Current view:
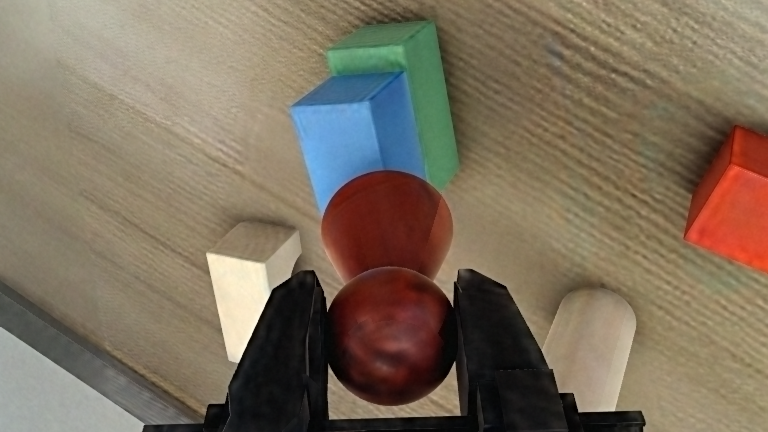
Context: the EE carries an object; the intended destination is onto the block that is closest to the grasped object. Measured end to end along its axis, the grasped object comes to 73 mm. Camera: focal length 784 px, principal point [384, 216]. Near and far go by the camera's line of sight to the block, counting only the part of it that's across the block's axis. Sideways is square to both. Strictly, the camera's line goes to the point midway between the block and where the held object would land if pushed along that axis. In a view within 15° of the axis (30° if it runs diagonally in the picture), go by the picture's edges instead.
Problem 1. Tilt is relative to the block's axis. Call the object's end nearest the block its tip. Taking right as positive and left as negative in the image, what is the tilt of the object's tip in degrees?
-16°
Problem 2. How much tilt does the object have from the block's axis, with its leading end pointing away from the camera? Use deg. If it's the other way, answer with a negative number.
20
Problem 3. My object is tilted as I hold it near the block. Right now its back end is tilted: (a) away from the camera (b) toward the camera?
b
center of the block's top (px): [349, 190]
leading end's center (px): [387, 229]
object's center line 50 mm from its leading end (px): [390, 320]
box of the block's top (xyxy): [287, 101, 407, 270]
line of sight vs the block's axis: 39 deg
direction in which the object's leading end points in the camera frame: [-0.01, -0.42, 0.91]
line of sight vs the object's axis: 26 deg
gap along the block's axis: 12 mm
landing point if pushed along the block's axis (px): [403, 209]
